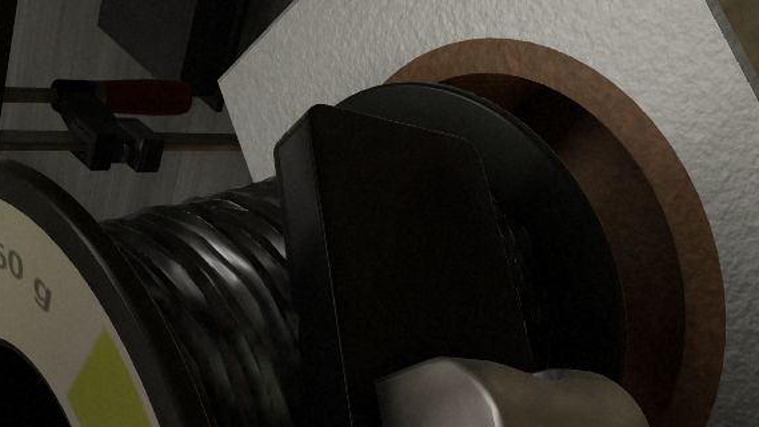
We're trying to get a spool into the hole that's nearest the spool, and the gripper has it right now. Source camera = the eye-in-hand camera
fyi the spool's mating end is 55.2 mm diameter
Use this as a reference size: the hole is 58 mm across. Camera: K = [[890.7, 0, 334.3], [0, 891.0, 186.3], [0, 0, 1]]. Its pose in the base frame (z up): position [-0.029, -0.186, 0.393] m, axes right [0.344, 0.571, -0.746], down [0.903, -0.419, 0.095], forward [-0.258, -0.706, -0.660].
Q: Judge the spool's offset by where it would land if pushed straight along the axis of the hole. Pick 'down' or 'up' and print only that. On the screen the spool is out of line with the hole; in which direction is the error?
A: up
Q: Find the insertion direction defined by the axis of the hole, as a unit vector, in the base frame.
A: [0.00, 0.00, -1.00]
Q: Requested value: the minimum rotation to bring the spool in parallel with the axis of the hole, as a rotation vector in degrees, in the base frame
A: [1, -6, 0]
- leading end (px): x=427, y=293
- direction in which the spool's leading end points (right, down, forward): [0.70, -0.19, 0.69]
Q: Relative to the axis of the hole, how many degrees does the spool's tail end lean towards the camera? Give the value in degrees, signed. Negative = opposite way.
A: 2
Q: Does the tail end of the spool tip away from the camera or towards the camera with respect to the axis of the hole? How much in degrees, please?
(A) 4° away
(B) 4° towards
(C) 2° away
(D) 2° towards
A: D
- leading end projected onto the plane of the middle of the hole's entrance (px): x=480, y=280
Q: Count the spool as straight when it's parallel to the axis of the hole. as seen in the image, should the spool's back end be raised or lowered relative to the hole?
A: it should be raised.
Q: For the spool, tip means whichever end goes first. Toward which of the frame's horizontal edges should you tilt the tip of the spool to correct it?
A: Toward the bottom edge
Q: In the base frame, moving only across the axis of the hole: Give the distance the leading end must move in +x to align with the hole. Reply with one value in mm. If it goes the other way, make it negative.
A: 1
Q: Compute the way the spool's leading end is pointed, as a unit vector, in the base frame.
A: [-0.11, -0.01, -0.99]
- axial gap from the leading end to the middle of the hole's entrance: 11 mm
